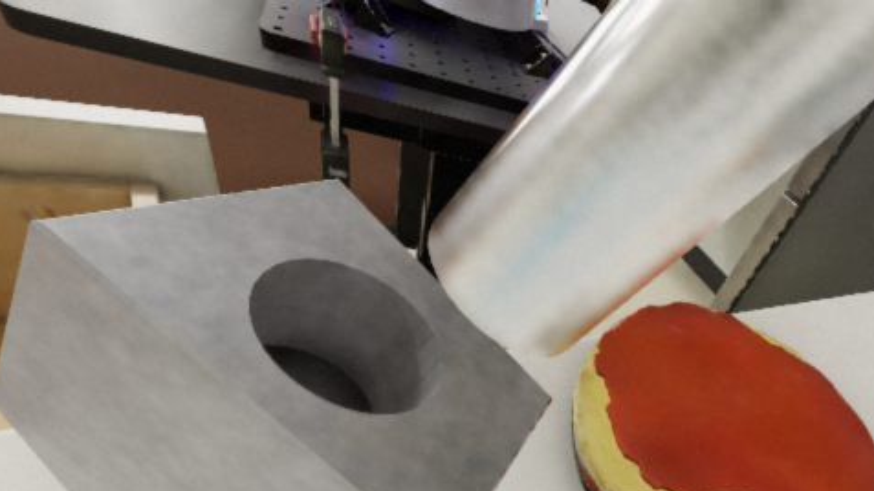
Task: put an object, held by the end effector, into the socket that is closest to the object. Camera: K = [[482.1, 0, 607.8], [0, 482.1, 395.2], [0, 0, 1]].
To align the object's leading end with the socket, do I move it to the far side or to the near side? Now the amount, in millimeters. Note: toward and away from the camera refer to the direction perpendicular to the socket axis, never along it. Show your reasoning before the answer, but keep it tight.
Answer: Leading end at [501, 290], socket at [359, 333]
Gap along the axis ≈ 19.5 mm
Pushed straight in, it lands at [430, 362]
Its miss has a component of 21.6 px to the far side
Scale that way ≈ 4.24 px/mm
Offset = 21.6 / 4.24 = 5.1 mm
So: near side, 5.1 mm

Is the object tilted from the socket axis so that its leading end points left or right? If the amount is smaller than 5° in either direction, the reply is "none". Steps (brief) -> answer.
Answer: Leading end at [501, 290]
30 mm back along its center line: [654, 139]
If it were straight, that would be at [653, 137]
The difference has a component of 2.3 px right
At about 8.65 px/mm, that's 2.3 / 8.65 = 0.3 mm
Its tail end leans asin(0.3 / 30) = 1° that way, so its leading end points left
So: none

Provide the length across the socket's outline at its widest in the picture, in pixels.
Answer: 211 px

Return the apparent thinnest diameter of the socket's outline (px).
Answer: 131 px

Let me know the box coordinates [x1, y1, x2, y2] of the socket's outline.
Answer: [249, 259, 442, 414]

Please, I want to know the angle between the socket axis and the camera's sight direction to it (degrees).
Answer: 47°

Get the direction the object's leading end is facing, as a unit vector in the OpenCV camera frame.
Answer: [-0.72, 0.51, 0.46]
